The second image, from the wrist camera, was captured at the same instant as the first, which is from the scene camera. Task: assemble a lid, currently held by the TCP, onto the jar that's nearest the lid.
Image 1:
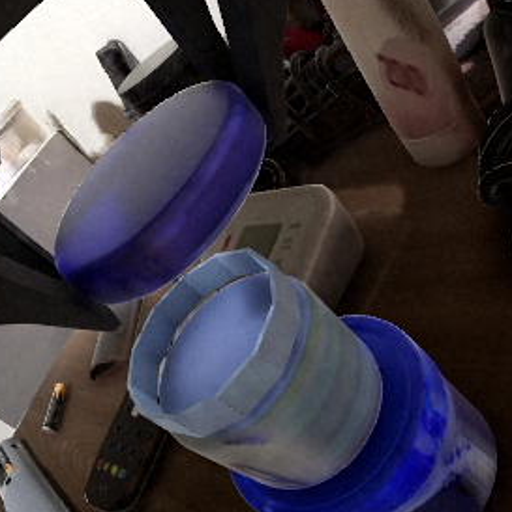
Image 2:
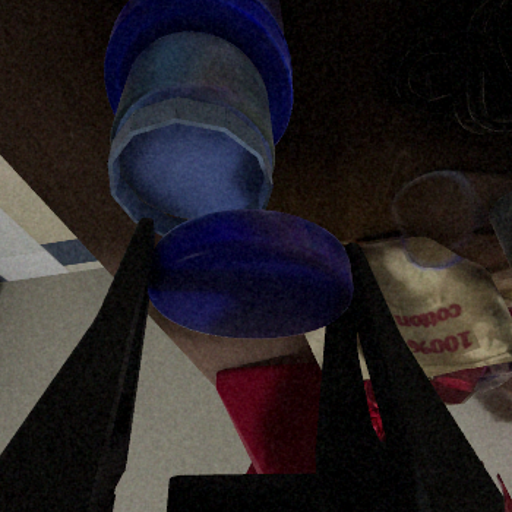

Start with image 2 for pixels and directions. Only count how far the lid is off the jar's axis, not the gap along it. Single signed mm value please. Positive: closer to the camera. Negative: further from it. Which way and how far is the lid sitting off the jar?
-3.0
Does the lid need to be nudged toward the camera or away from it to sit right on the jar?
Toward it
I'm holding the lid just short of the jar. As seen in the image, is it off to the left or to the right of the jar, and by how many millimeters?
To the right, 19.0 mm
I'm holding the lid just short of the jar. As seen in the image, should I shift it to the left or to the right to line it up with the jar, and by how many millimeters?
To the left, 19.0 mm
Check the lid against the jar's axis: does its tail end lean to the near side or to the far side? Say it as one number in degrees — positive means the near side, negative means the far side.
-3.6
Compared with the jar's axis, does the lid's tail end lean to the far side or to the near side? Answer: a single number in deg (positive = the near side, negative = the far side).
-3.6
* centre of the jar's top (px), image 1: (195, 328)
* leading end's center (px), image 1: (170, 205)
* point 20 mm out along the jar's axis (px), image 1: (140, 284)
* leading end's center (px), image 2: (250, 267)
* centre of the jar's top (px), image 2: (192, 191)
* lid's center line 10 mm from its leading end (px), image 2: (250, 296)
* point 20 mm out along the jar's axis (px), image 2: (188, 238)
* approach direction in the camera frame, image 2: [-0.04, -0.85, 0.52]
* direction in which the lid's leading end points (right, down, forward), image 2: [-0.02, -0.88, 0.47]
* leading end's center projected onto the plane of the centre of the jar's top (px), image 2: (248, 201)
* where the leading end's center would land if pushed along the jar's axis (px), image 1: (244, 274)
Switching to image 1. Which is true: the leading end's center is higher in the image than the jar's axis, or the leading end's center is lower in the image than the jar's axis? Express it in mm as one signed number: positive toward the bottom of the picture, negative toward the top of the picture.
-19.2
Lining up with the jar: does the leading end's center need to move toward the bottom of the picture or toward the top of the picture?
down
